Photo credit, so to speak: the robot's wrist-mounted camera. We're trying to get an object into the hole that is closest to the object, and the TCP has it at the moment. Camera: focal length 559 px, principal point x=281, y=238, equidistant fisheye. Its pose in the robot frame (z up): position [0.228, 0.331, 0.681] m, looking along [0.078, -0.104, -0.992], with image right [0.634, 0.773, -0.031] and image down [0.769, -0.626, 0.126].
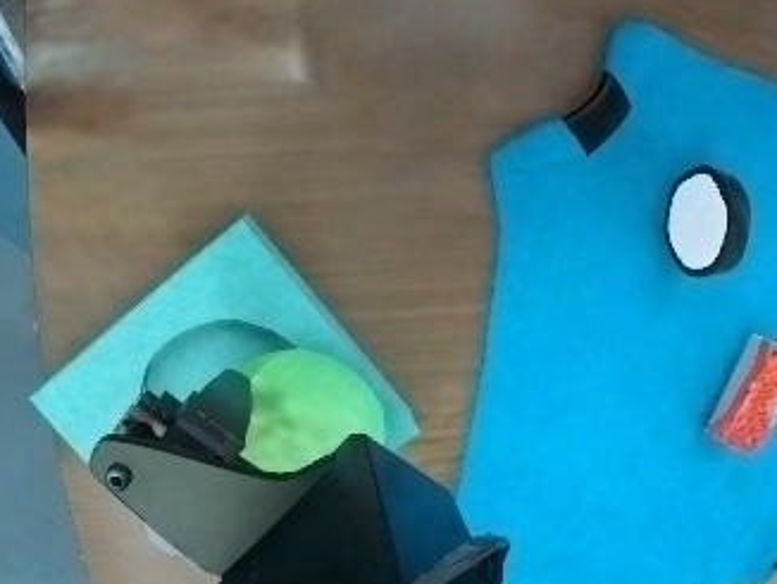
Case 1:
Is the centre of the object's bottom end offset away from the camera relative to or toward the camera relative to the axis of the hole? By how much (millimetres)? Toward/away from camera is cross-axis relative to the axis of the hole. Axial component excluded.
Away, 4.0 mm

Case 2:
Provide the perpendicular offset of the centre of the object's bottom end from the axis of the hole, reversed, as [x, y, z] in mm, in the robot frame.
[-18.9, -11.8, 0.0]

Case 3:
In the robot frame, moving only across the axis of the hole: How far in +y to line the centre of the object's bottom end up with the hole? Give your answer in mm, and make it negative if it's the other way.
-11.8

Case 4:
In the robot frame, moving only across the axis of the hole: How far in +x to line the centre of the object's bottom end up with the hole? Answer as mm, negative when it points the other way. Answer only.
-18.9

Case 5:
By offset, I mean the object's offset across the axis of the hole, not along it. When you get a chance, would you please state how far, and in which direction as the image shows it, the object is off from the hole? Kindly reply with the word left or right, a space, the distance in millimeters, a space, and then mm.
right 21.9 mm

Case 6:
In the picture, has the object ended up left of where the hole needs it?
No

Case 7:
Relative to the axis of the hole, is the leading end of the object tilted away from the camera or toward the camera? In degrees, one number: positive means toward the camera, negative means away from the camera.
-1

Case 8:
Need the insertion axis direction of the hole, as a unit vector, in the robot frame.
[0.00, 0.00, -1.00]

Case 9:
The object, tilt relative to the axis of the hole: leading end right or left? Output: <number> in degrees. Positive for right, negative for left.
0
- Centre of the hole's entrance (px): x=230, y=413
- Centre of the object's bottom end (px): x=290, y=435
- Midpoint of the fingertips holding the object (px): x=295, y=452
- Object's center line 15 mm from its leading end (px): x=290, y=456
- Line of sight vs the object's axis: 26°
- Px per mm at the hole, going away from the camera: 2.5
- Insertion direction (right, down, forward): [0.03, -0.13, 0.99]
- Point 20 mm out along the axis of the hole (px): x=222, y=439
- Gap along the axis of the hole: 2.7 mm
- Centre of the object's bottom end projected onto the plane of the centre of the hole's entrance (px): x=290, y=432
